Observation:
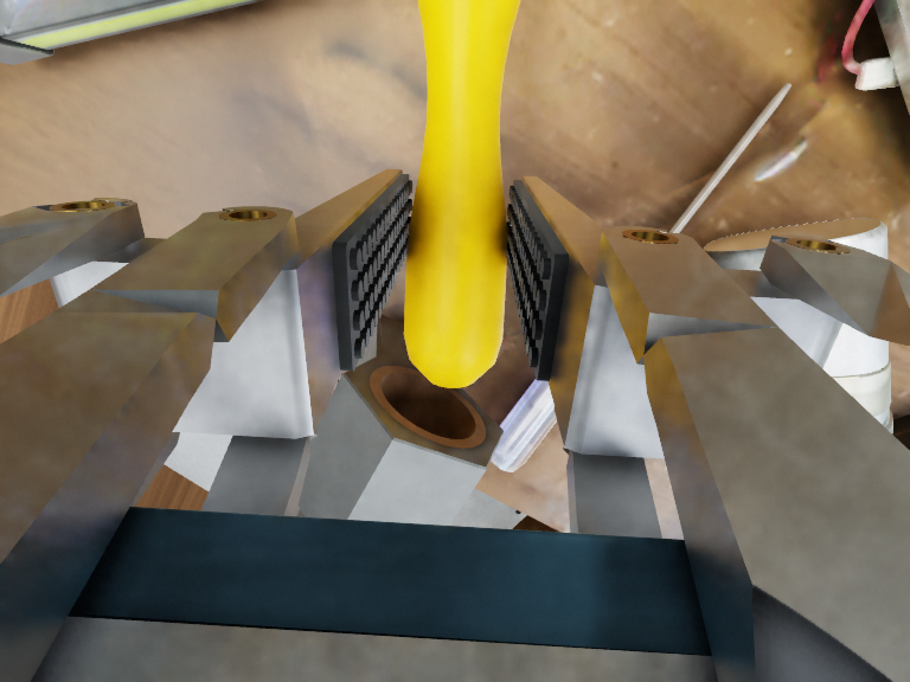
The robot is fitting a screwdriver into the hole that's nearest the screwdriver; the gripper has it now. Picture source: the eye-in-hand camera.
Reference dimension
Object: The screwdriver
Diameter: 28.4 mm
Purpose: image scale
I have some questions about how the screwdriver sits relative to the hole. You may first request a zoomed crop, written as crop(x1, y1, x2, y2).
crop(250, 0, 800, 550)
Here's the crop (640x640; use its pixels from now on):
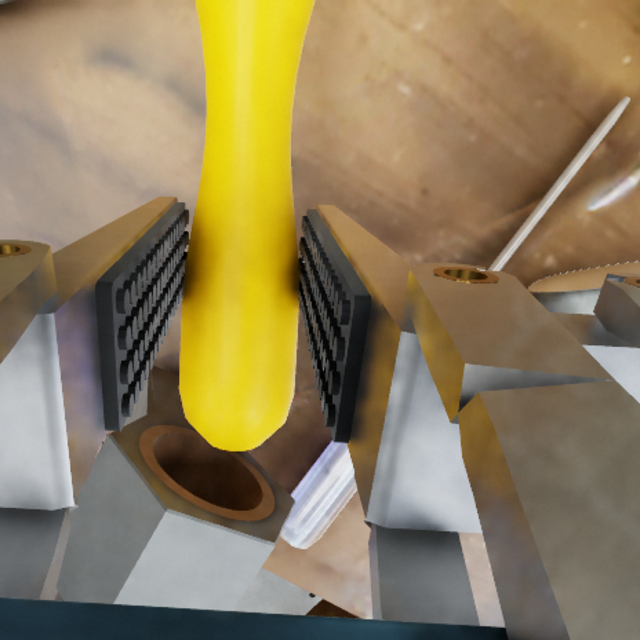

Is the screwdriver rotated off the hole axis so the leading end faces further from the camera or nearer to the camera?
further

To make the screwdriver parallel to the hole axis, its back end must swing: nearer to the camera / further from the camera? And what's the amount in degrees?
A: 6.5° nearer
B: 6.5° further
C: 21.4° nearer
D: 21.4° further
B

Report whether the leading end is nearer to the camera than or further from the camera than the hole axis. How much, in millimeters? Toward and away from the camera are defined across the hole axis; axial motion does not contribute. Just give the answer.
0.8 mm further

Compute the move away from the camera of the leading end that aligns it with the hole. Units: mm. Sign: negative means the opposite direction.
-0.8

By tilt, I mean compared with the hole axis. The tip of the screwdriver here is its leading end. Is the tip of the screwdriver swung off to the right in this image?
Yes.

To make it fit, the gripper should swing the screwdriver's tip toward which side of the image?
Left

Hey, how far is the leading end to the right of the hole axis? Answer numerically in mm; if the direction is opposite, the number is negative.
1.8

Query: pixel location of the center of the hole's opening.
(209, 469)

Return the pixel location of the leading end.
(234, 439)

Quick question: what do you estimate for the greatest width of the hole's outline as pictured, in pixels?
123

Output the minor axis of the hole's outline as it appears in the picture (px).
54

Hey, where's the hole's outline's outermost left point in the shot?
(155, 438)

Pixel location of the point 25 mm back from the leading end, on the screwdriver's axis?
(237, 345)

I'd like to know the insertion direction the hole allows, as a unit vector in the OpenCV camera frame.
[-0.47, 0.83, 0.30]

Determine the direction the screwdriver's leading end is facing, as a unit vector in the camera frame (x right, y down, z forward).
[-0.03, 0.93, 0.36]

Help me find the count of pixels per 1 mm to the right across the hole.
3.8

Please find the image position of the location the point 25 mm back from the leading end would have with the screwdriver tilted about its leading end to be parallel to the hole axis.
(283, 356)

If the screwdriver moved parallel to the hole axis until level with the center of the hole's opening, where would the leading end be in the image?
(215, 471)
